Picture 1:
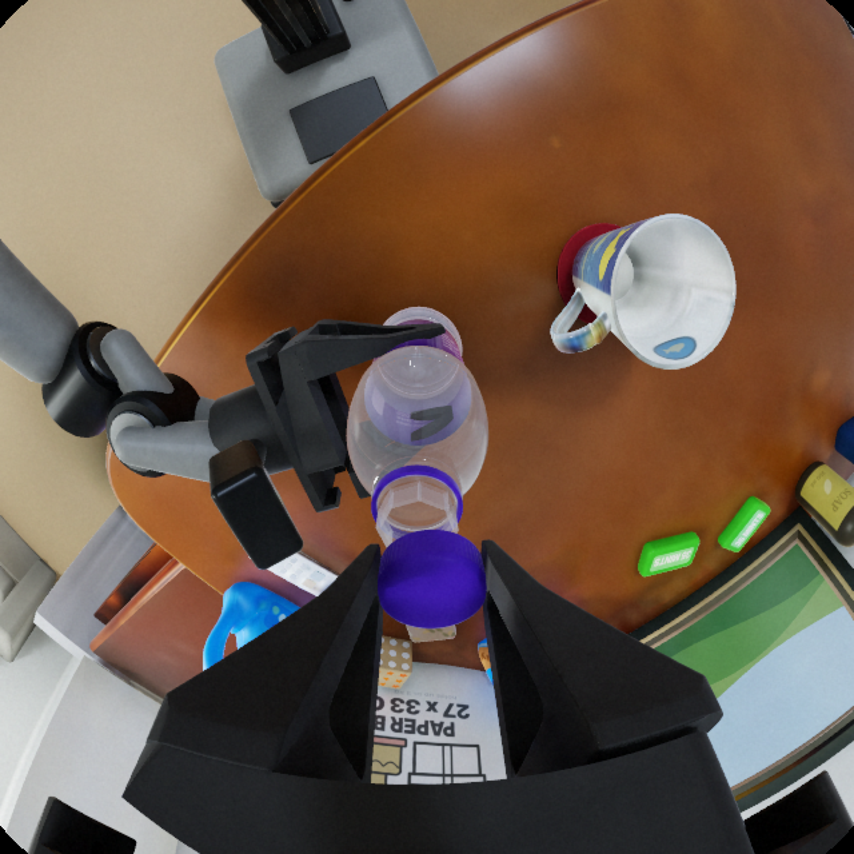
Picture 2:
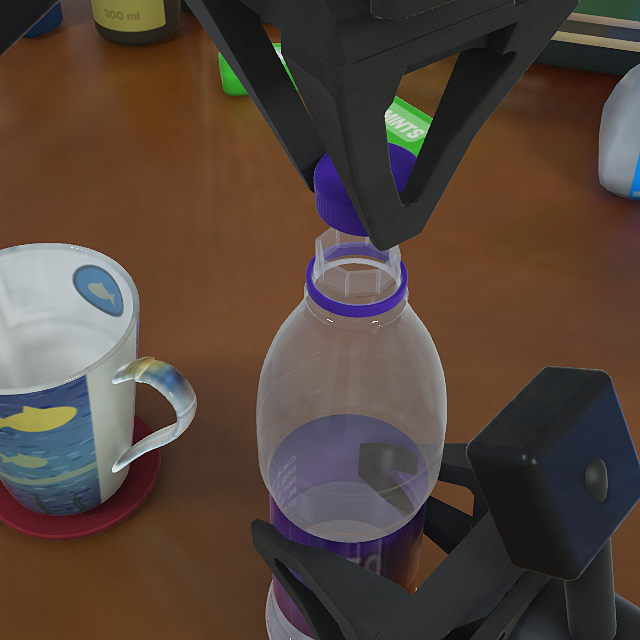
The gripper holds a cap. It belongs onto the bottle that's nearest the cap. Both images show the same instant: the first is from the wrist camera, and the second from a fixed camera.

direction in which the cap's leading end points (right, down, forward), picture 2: [0.03, 0.71, 0.71]
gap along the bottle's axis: 10 mm
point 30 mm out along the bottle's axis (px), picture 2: (362, 156)
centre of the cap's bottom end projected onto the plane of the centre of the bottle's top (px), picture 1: (430, 544)
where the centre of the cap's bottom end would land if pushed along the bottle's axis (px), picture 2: (367, 232)
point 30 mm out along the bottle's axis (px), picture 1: (416, 610)
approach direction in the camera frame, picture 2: [-0.01, 0.73, 0.69]
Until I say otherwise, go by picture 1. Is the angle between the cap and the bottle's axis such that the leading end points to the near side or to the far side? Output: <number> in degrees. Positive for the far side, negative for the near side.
3
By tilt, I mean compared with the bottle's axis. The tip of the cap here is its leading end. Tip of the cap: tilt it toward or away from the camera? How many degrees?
Toward, 3°
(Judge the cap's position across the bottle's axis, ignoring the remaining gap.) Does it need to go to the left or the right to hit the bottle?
left
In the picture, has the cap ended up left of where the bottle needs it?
No
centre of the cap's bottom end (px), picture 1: (431, 568)
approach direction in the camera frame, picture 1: [-0.02, -0.45, 0.89]
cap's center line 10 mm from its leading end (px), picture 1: (432, 594)
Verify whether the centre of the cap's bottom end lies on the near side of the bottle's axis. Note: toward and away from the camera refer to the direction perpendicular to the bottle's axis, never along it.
no
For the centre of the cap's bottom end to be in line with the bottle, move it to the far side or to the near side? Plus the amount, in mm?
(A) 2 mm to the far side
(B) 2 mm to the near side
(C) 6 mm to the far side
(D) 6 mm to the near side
D
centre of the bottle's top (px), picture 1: (417, 530)
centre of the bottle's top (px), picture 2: (358, 246)
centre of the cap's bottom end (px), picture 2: (369, 203)
